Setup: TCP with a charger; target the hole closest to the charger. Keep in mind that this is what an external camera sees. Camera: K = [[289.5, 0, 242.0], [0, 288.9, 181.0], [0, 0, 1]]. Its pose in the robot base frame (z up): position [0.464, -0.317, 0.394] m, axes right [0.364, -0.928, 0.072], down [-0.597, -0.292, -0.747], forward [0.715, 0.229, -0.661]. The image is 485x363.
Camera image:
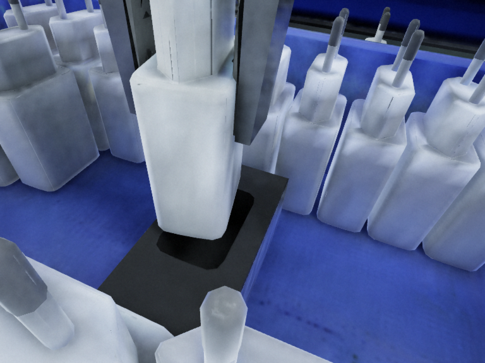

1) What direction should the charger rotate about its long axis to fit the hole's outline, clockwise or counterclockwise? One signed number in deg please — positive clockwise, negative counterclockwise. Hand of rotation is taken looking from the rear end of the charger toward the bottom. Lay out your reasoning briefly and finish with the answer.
Across its bottom, its midline runs from (173,192) to (233,203)
Matched to the hole, that would run from (176,188) to (231,207)
So it's rolled about 12° counterclockwise
Answer: 12
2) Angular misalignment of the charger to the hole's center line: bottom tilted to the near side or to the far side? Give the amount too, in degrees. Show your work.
Bottom at (203,197)
50 mm back along its center line: (199,72)
If it were straight, that would be at (200,70)
The difference has a component of 1.3 px to the near side
At about 1.38 px/mm, that's 1.3 / 1.38 = 0.9 mm
Its rear end leans asin(0.9 / 50) = 1° that way, so its bottom points to the far side
Answer: 1° to the far side
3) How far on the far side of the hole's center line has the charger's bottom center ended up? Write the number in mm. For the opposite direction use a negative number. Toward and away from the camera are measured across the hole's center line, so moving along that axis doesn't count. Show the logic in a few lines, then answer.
Bottom at (203,197), hole at (209,218)
Gap along the axis ≈ 2.8 mm
Pushed straight in, it lands at (203,202)
Its miss has a component of 16.2 px to the far side
Scale that way ≈ 1.9 px/mm
Offset = 16.2 / 1.9 = 8.5 mm
Answer: 8.5
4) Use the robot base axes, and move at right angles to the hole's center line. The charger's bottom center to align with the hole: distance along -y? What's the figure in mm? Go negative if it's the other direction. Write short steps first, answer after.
Move right ≈ 2.3 mm, along [0.46, -0.89, 0.00]
Move to the far side ≈ -8.5 mm, along [0.89, 0.46, 0.00]
y: 2.3 × -0.89 + -8.5 × 0.46 = -6.0 mm
Answer: 6.0
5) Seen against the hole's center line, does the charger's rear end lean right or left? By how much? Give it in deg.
0°
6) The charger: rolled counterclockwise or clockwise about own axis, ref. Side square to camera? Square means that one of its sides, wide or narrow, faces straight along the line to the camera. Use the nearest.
Clockwise
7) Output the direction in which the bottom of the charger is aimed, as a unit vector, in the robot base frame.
[0.02, 0.01, -1.00]
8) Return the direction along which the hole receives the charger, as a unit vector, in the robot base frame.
[0.00, 0.00, -1.00]
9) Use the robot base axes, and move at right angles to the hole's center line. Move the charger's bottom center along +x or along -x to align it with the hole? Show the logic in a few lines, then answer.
Move right ≈ 2.3 mm, along [0.46, -0.89, 0.00]
Move to the far side ≈ -8.5 mm, along [0.89, 0.46, 0.00]
x: 2.3 × 0.46 + -8.5 × 0.89 = -6.5 mm
Answer: -x
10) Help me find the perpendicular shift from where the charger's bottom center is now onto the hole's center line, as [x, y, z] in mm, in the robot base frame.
[-6.5, -6.0, 0.0]
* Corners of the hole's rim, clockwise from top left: (204,178), (258,195), (216,274), (150,247)
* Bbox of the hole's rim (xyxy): [150, 178, 258, 274]
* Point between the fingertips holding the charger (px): (199,113)
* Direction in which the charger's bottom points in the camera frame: [-0.07, 0.73, 0.68]
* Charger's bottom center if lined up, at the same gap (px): (209,213)
